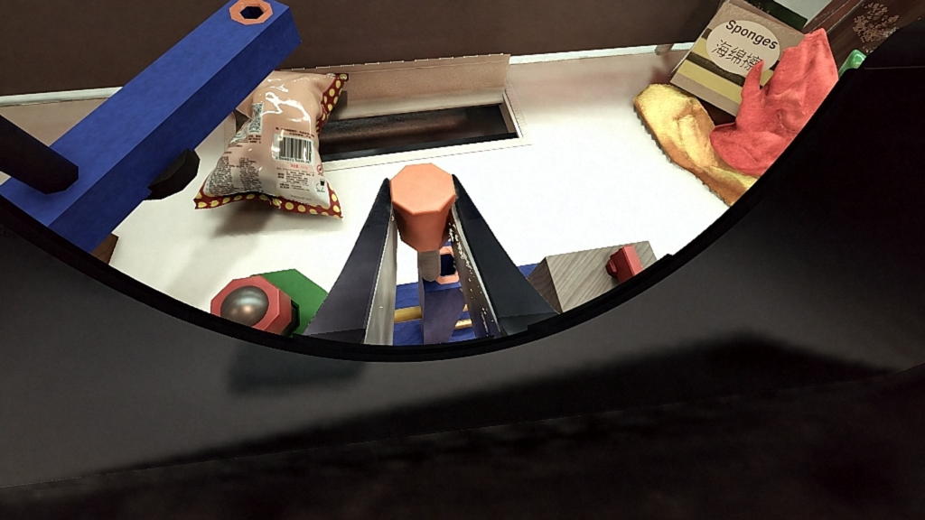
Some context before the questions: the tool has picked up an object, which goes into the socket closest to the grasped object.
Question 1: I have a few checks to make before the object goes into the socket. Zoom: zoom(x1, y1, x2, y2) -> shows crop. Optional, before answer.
zoom(380, 230, 480, 330)
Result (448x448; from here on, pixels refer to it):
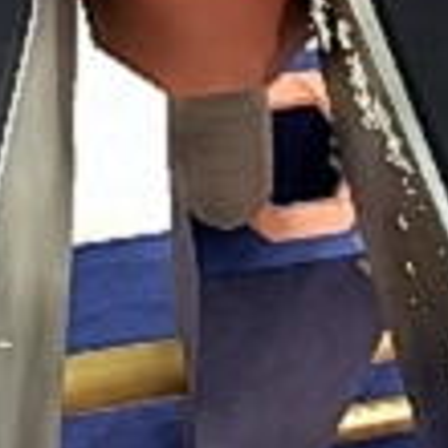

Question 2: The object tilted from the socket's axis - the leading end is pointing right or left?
right

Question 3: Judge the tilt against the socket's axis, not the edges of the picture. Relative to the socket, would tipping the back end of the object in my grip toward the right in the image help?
Yes
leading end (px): [227, 202]
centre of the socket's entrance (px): [294, 154]
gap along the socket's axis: 0.7 mm
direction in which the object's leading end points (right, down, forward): [-0.05, 0.44, 0.90]
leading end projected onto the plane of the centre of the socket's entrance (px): [227, 204]

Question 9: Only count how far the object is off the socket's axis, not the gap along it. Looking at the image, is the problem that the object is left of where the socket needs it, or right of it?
It's left of it.

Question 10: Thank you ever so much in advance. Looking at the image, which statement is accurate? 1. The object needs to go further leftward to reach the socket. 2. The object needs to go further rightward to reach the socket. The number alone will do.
2

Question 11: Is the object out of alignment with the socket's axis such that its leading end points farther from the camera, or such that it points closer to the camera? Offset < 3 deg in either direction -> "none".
closer

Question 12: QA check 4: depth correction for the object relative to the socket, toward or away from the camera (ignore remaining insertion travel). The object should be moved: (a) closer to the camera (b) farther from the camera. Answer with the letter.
b
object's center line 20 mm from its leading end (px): [220, 122]
